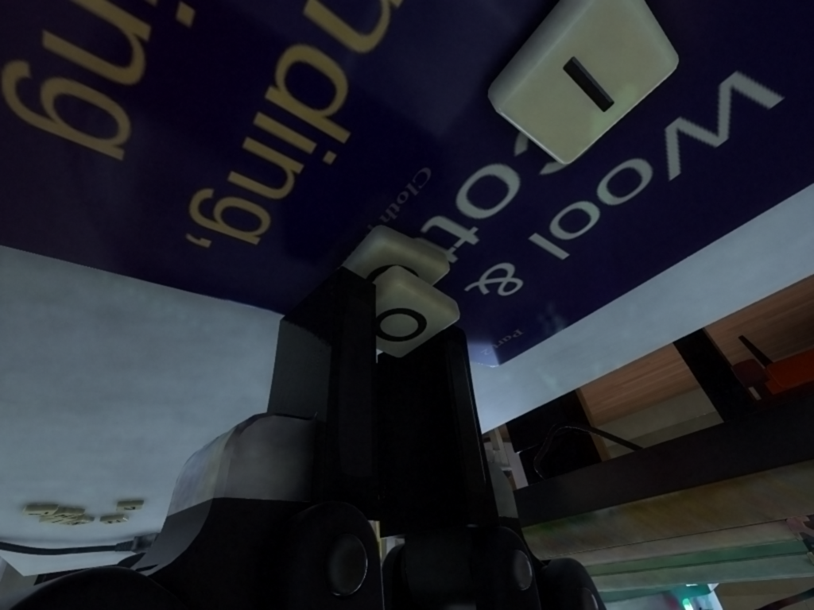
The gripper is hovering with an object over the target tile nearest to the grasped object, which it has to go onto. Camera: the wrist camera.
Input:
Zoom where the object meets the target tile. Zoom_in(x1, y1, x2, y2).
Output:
zoom_in(290, 170, 520, 400)
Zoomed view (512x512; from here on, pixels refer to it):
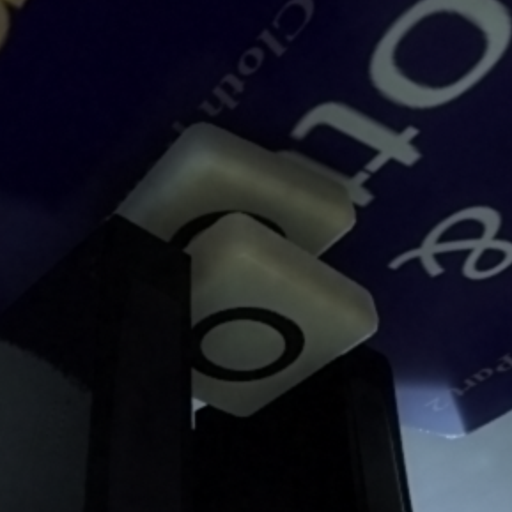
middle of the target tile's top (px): (226, 250)
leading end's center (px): (237, 309)
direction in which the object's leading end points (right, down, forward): [-0.13, -0.75, 0.64]
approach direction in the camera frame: [-0.16, -0.81, 0.56]
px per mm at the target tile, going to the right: 10.4
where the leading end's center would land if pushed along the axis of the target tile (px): (230, 266)
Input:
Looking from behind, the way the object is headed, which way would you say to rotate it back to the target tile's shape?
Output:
Counterclockwise.
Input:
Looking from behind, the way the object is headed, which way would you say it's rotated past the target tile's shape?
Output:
Clockwise.
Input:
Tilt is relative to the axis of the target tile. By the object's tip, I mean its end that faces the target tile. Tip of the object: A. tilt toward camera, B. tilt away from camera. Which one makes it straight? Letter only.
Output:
A
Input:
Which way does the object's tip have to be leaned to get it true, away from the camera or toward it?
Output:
Toward
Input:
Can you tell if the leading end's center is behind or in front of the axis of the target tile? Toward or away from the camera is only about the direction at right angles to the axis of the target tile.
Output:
behind
